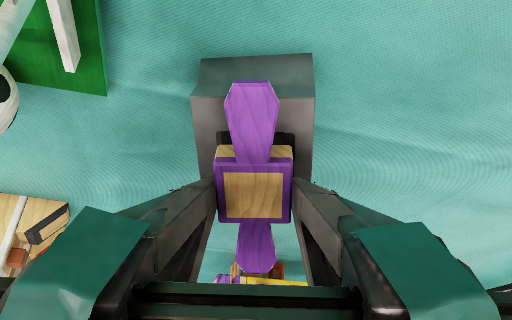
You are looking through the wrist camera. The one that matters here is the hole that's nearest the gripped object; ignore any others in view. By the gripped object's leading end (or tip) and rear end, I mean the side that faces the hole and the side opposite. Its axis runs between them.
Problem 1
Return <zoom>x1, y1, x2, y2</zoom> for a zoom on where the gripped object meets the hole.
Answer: <zoom>170, 110, 300, 240</zoom>
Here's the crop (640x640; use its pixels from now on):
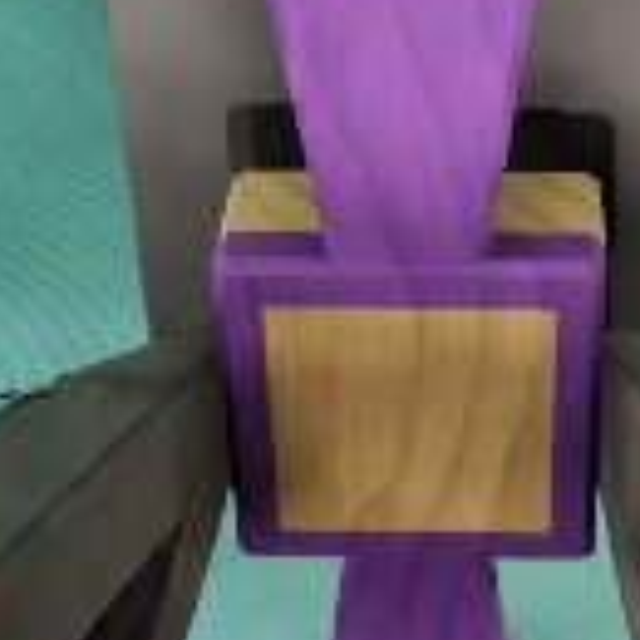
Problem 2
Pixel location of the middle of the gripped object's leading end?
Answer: (419,316)
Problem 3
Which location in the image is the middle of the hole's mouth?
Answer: (423,275)
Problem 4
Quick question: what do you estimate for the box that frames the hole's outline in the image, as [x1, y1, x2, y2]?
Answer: [223, 102, 615, 434]
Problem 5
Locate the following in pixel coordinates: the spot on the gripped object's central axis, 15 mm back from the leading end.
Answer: (412,418)
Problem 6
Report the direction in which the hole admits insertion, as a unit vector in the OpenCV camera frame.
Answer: [0.12, -0.52, 0.85]
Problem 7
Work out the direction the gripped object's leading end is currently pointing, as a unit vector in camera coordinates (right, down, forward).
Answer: [0.04, -0.54, 0.84]
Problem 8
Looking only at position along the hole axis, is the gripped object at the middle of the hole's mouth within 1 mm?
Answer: no
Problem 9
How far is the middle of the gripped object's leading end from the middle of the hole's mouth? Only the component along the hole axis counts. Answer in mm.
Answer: 7 mm
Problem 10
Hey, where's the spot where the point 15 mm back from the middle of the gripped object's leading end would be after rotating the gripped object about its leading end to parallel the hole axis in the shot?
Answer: (397,414)
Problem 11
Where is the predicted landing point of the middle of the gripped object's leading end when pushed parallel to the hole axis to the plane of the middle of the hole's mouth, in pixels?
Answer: (428,275)
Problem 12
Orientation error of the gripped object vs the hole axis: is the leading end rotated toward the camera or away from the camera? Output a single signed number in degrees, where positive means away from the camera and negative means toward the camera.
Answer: -0.5
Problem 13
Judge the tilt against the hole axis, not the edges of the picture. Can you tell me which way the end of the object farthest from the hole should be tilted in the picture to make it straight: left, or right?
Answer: Left
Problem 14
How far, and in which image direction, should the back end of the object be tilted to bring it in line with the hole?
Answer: 4.8° to the left
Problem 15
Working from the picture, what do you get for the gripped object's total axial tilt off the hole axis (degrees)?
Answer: 4.8°
